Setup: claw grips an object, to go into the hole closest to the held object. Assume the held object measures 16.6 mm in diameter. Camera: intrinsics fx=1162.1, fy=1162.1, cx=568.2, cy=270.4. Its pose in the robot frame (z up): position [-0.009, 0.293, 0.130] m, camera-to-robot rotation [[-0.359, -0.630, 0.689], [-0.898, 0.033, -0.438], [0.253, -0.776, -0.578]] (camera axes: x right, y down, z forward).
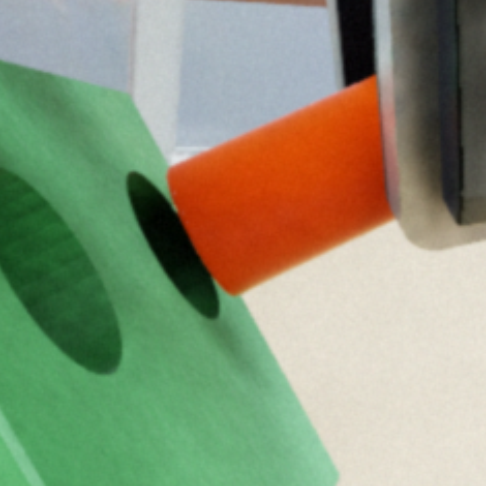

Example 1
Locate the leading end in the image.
(200, 233)
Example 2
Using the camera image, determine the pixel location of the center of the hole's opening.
(175, 245)
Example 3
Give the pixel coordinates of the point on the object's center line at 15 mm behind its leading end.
(319, 178)
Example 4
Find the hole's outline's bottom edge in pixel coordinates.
(217, 318)
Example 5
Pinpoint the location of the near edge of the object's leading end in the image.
(189, 239)
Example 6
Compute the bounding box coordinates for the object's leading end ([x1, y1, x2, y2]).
[163, 168, 234, 298]
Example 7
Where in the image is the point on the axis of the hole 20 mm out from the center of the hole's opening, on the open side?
(329, 166)
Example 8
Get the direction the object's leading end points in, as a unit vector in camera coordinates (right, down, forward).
[-0.90, 0.43, -0.10]
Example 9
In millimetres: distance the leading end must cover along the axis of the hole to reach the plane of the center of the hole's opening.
3.2 mm
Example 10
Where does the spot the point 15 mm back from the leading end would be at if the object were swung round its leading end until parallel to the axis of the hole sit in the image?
(316, 173)
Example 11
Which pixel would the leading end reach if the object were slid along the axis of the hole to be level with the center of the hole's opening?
(175, 246)
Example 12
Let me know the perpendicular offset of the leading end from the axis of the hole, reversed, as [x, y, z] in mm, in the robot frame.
[0.0, 0.0, 0.1]
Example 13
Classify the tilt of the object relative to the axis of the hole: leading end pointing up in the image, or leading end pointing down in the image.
Up
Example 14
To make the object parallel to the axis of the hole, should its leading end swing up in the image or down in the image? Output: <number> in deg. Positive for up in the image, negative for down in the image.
-2
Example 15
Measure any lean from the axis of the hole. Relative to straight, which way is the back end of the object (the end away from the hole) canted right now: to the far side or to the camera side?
Far side
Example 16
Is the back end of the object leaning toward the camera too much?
No
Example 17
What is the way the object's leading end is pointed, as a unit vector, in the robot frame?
[-0.02, 0.86, -0.50]
